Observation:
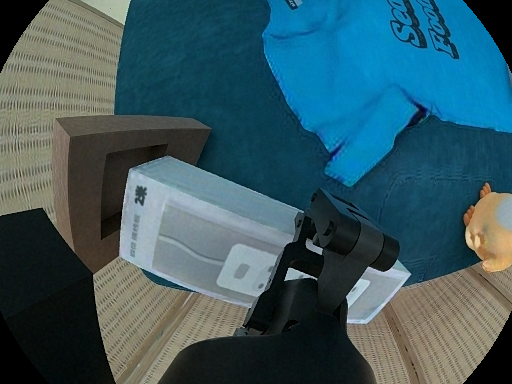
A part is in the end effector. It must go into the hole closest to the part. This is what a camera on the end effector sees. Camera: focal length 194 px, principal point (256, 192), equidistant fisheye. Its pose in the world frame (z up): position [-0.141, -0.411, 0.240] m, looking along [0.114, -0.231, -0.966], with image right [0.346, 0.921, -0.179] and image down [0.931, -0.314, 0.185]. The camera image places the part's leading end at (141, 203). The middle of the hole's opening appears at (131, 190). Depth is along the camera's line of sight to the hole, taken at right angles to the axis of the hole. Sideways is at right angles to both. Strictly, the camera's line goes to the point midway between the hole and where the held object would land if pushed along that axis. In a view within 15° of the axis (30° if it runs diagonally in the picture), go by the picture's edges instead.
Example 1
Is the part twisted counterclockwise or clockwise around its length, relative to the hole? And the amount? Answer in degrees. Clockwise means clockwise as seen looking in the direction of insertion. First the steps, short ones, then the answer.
Across its leading end, its midline runs from (135, 238) to (150, 160)
Matched to the hole, that would run from (137, 235) to (148, 161)
So it's rolled about 6° clockwise
Final answer: clockwise, 6°
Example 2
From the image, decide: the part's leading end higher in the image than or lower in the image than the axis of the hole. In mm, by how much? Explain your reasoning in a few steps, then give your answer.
Leading end at (141, 203), hole at (131, 190)
Gap along the axis ≈ 12.6 mm
Pushed straight in, it lands at (132, 195)
Its miss has a component of 3.0 px down in the image
Scale that way ≈ 1.13 px/mm
Offset = 3.0 / 1.13 = 2.7 mm
Final answer: lower, 2.7 mm
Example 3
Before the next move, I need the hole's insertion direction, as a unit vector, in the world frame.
[-0.78, -0.63, 0.00]
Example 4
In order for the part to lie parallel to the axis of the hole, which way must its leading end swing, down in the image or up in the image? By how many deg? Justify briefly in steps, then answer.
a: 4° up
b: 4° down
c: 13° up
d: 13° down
Leading end at (141, 203)
50 mm back along its center line: (192, 226)
If it were straight, that would be at (185, 237)
The difference has a component of 13.6 px up in the image
At about 1.22 px/mm, that's 13.6 / 1.22 = 11.1 mm
Its tail end leans asin(11.1 / 50) = 13° that way, so its leading end points down in the image
Final answer: c
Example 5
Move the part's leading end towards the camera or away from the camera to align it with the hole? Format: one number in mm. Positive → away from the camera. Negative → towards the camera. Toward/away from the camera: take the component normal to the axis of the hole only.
-4.6
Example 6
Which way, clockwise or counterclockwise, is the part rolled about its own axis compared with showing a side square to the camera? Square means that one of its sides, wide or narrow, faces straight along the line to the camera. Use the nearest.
counterclockwise
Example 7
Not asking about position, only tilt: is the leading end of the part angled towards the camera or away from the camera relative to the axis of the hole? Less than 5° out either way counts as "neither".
towards
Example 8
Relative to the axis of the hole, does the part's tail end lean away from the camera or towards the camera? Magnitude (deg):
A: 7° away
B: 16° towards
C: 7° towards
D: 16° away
A
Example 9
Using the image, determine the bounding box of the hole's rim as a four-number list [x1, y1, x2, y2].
[100, 143, 168, 240]
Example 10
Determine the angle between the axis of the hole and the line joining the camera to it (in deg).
56°
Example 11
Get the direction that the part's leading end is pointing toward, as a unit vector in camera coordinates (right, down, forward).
[-0.91, -0.38, -0.14]
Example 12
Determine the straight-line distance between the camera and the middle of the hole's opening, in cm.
17.8 cm
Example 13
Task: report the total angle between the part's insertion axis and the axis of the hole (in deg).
15°
